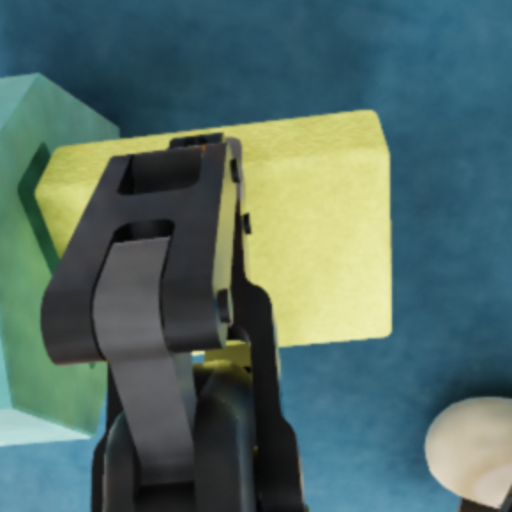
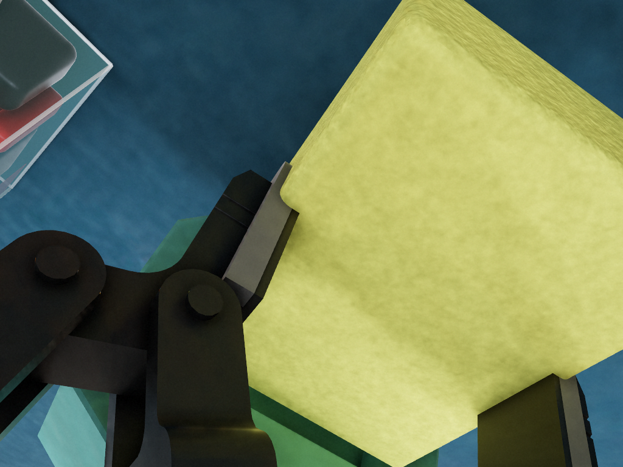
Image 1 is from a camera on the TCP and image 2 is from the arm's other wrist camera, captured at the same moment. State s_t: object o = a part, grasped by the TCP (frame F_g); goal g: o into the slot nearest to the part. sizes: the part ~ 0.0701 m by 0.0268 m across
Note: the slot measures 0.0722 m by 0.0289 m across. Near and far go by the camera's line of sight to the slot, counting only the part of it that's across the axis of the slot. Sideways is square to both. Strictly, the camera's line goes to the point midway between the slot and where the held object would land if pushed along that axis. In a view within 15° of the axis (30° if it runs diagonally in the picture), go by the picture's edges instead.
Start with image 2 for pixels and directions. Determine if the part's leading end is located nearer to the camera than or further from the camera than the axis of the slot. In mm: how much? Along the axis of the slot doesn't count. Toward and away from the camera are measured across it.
Further, 2.2 mm
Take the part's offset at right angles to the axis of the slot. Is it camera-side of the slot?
No.
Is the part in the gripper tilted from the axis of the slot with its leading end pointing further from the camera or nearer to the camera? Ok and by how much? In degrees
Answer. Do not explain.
Nearer, 1 degree
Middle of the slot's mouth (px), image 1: (69, 261)
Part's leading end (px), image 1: (77, 261)
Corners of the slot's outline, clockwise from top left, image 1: (43, 137), (108, 313), (92, 373), (15, 189)
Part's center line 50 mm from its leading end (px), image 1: (231, 244)
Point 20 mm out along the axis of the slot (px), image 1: (130, 254)
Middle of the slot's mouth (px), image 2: (292, 377)
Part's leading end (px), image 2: (302, 372)
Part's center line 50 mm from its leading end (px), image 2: (411, 274)
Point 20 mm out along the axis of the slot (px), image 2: (329, 343)
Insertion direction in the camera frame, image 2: [-0.48, 0.59, 0.65]
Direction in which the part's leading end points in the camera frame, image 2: [-0.49, 0.59, 0.64]
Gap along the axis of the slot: 1.6 mm
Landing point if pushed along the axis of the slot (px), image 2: (299, 374)
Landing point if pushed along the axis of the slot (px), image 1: (72, 261)
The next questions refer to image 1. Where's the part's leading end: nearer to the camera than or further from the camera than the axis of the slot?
Further
